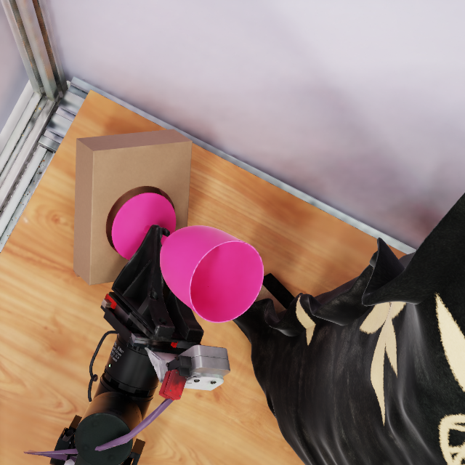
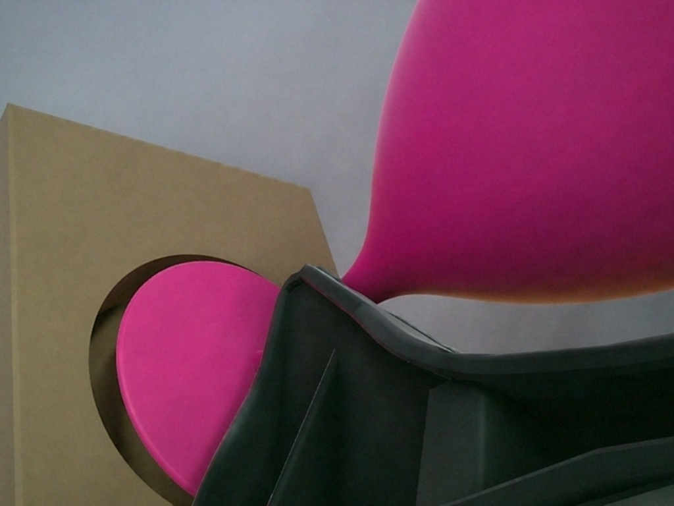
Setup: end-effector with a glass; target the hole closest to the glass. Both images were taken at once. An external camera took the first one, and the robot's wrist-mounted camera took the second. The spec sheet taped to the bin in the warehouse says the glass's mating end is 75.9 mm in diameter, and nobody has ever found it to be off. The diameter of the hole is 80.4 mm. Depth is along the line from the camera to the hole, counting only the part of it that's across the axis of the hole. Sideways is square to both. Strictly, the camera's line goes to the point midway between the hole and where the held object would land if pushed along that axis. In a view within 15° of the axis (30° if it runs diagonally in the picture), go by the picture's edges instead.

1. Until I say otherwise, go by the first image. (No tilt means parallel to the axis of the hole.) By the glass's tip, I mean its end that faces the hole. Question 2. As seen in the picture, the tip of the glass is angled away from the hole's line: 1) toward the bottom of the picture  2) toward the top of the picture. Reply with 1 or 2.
1
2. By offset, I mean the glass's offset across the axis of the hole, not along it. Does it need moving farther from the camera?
No.
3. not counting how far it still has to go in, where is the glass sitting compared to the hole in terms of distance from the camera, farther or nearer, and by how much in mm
farther, 3.3 mm
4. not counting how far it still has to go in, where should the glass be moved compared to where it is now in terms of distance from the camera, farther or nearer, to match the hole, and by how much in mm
nearer, 3.3 mm
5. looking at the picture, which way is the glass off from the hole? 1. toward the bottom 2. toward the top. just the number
1
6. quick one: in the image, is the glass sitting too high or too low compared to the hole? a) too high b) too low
b
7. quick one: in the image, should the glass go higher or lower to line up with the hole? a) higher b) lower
a
